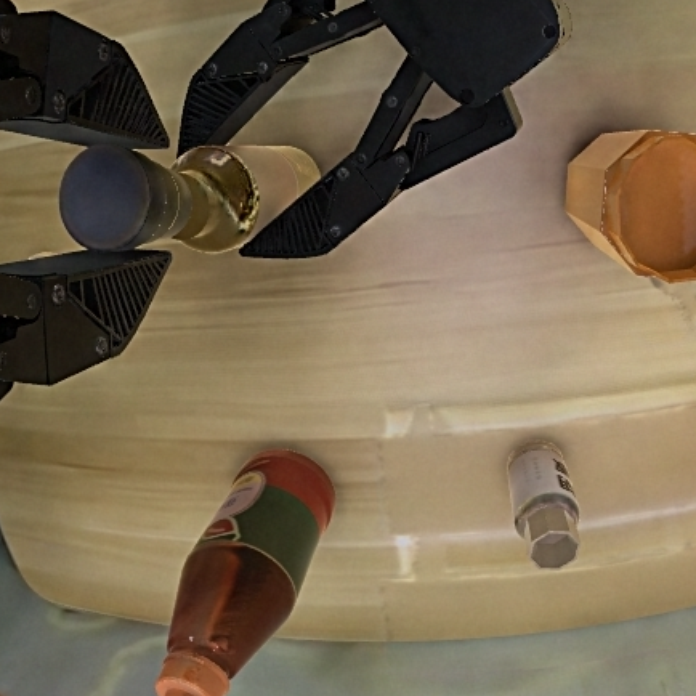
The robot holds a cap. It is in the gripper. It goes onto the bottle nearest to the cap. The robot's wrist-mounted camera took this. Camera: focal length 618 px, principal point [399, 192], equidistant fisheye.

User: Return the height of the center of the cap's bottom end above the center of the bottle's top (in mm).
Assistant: 5 mm

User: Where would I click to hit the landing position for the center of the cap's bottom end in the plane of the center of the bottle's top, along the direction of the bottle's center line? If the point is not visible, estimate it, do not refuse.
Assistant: [165, 202]

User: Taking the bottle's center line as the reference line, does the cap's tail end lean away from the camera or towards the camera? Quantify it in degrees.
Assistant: Towards, 5 degrees

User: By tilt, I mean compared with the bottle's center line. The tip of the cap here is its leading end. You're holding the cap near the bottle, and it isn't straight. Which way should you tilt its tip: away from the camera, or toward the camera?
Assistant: toward

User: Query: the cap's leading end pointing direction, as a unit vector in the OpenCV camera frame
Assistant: [0.02, 0.05, 1.00]

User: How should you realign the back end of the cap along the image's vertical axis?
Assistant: Tilt it down

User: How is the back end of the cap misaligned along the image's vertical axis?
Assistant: Tilted up

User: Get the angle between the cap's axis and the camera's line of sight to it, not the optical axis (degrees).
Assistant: 24 degrees

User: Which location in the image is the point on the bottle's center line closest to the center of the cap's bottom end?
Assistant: [173, 208]

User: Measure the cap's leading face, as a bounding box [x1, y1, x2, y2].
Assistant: [128, 167, 192, 239]

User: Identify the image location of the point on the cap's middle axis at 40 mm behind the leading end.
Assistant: [109, 199]

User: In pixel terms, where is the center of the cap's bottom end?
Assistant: [159, 203]

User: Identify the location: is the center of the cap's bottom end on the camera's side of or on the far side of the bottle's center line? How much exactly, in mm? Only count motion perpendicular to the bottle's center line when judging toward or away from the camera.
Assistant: Far side, 5 mm

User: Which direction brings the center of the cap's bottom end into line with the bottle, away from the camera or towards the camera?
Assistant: Towards

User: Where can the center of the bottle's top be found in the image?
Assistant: [179, 206]

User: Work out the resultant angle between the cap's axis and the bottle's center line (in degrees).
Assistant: 8 degrees
